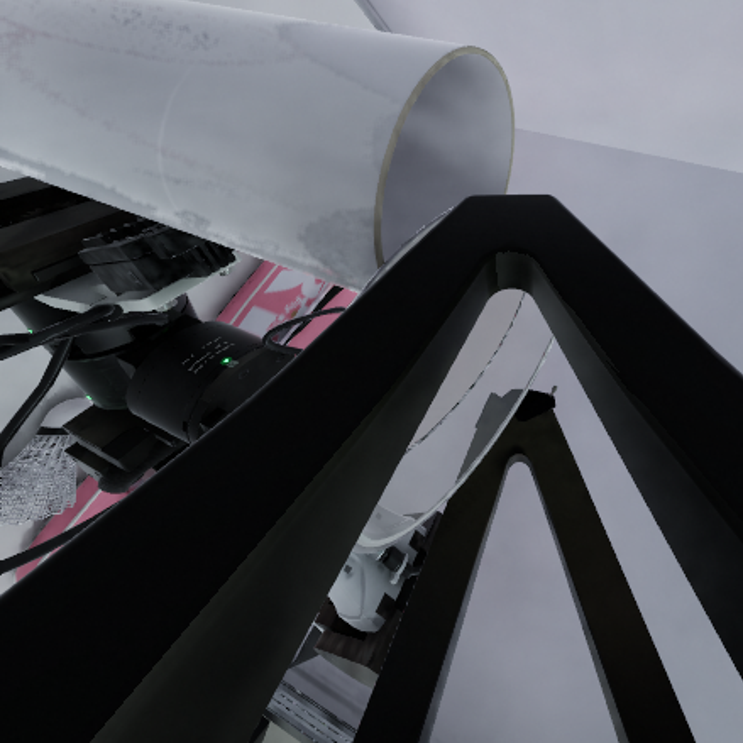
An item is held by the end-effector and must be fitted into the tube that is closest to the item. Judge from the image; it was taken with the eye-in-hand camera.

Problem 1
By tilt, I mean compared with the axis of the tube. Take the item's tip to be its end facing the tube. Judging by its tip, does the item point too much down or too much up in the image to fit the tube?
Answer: up
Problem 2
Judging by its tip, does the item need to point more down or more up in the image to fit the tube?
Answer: down
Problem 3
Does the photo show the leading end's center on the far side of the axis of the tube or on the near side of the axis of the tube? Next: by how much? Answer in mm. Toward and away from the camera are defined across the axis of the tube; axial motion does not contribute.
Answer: Near side, 4.8 mm
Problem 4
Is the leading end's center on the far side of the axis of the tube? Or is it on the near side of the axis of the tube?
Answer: Near side
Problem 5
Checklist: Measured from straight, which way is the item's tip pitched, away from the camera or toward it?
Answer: The tip is pitched 10.5° away from the camera.
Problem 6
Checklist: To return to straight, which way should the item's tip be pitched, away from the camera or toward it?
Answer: The tip should be pitched 10.5° toward the camera.
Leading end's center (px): (454, 326)
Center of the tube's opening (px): (467, 184)
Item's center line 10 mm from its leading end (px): (489, 351)
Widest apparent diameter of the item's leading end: 337 px
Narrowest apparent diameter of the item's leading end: 147 px
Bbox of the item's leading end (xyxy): [301, 194, 534, 478]
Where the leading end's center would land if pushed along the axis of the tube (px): (413, 312)
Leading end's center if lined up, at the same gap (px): (504, 193)
